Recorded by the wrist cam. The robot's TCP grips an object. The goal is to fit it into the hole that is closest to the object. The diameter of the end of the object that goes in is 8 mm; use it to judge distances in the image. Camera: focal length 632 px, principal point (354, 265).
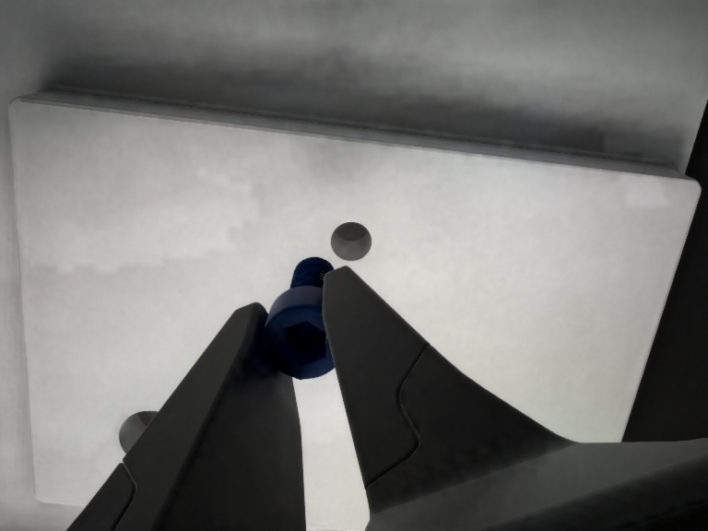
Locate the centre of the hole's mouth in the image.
(351, 241)

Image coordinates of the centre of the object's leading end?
(314, 275)

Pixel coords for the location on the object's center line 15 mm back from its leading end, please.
(309, 307)

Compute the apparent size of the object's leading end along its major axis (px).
43

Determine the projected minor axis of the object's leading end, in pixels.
39

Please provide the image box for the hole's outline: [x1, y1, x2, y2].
[331, 222, 371, 260]

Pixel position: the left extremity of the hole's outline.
(331, 240)

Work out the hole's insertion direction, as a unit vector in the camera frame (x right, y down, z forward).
[0.00, -0.35, 0.94]

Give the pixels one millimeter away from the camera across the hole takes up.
4.2

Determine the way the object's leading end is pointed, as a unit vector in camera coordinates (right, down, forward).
[0.00, -0.34, 0.94]

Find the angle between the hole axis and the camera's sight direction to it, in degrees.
18

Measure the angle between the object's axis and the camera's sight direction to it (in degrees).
21

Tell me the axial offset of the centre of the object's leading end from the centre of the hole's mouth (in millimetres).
23

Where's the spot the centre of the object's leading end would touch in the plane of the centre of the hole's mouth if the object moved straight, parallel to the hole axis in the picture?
(320, 239)

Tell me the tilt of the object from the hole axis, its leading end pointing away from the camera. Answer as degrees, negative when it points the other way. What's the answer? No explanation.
0

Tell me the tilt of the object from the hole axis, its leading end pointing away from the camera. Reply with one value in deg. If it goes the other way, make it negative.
0
